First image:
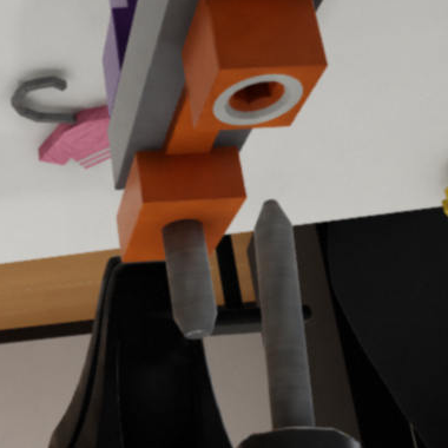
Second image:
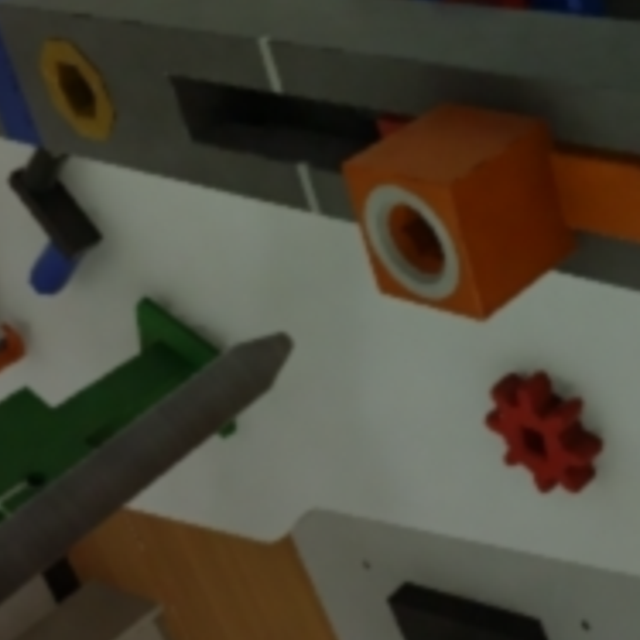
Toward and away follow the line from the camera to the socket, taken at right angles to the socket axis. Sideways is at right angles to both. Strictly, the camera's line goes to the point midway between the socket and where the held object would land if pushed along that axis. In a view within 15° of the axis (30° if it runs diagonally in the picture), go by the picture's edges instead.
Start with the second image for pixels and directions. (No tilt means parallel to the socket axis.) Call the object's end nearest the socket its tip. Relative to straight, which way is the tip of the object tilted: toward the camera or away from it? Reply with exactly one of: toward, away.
toward
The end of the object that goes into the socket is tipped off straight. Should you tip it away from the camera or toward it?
away
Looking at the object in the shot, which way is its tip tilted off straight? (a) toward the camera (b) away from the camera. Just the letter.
a
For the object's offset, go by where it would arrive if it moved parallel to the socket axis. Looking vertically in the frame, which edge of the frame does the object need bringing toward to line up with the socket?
The top edge
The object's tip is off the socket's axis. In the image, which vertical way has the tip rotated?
Up
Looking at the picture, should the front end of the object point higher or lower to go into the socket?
lower
